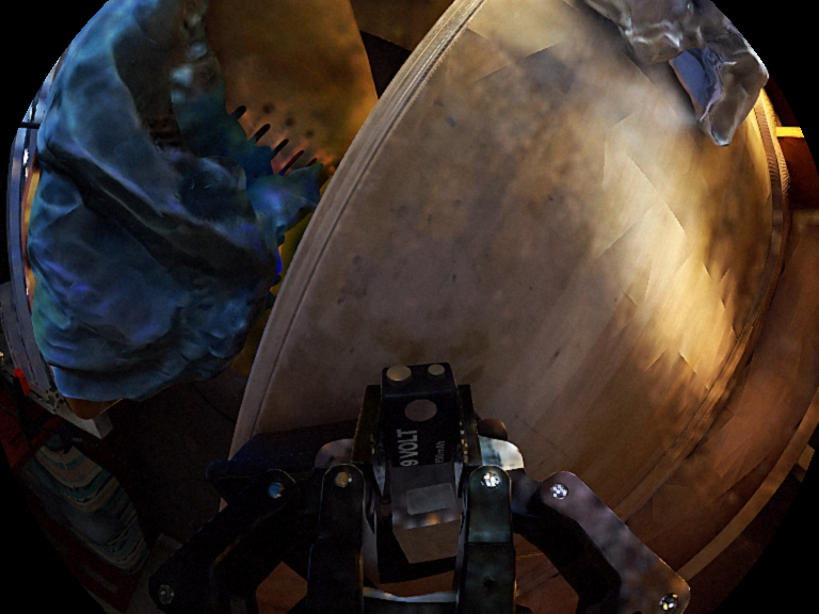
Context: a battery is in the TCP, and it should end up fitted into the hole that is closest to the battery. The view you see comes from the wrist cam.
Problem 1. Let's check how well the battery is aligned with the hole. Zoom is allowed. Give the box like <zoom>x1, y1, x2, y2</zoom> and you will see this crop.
<zoom>270, 280, 580, 590</zoom>
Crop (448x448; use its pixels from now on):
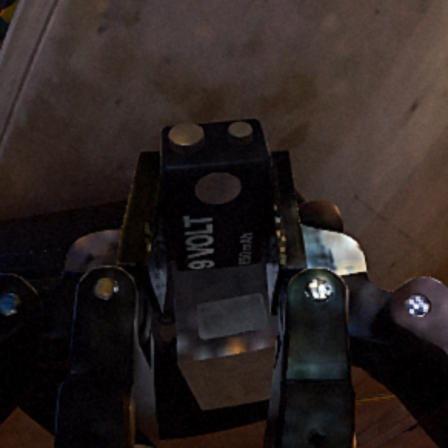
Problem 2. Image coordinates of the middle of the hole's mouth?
(231, 315)
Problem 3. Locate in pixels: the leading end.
(216, 248)
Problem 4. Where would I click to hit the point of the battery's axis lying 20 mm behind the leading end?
(215, 207)
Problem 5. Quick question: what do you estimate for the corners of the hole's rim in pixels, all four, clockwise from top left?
(195, 304), (261, 292), (270, 326), (199, 340)
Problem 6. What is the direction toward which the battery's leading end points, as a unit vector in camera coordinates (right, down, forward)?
[0.04, 0.89, 0.45]
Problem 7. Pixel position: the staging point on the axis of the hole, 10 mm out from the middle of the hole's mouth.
(228, 302)
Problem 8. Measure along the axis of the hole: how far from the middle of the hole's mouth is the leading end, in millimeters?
48.7 mm
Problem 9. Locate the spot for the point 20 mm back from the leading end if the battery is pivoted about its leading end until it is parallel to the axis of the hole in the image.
(205, 201)
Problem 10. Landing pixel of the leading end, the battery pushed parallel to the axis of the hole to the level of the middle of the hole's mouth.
(236, 328)
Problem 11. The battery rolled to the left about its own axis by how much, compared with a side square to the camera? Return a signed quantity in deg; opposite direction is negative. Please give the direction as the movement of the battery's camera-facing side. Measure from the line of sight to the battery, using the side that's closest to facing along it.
-5
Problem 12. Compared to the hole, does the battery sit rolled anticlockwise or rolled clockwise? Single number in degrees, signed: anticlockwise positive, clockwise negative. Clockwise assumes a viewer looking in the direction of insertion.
-1
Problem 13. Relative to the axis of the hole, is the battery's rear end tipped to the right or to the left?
Right
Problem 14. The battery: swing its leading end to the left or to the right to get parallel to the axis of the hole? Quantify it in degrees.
7° right
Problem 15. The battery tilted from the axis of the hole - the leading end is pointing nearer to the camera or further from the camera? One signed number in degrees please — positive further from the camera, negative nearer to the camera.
9
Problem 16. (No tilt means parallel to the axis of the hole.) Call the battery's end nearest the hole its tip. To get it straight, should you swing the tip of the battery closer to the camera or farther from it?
closer
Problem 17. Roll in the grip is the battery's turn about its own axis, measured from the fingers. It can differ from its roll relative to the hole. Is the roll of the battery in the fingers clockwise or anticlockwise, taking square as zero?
Anticlockwise
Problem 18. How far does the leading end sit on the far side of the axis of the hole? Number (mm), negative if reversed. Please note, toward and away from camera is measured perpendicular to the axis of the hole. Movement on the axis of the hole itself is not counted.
-6.7
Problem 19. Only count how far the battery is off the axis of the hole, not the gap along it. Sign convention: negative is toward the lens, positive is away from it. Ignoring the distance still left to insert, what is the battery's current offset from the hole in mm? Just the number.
-6.7
